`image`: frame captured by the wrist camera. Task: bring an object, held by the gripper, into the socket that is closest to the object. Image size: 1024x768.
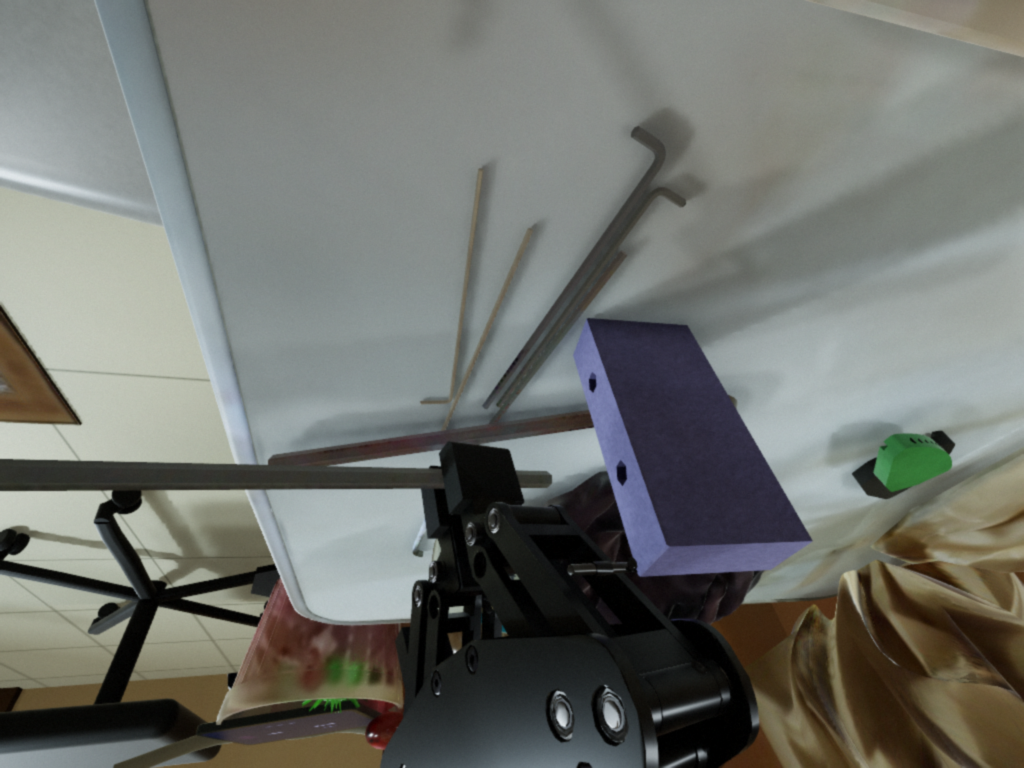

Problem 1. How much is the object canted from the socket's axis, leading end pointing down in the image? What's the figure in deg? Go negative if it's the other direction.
+1
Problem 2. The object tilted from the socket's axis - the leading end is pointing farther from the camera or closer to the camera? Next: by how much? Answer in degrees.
farther, 24°
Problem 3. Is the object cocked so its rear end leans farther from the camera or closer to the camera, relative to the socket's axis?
closer
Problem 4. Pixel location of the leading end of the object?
[548, 479]
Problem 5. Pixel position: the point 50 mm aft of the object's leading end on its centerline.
[396, 478]
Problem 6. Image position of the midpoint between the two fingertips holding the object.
[463, 460]
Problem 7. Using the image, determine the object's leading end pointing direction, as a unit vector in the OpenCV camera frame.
[0.80, 0.13, 0.58]
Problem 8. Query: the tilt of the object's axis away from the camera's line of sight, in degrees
49°
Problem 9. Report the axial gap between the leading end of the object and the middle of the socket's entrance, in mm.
25.1 mm
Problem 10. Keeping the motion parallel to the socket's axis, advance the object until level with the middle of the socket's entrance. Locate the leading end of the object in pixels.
[622, 479]
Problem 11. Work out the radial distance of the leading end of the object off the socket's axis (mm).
2.0 mm
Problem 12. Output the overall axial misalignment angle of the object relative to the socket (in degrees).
24°
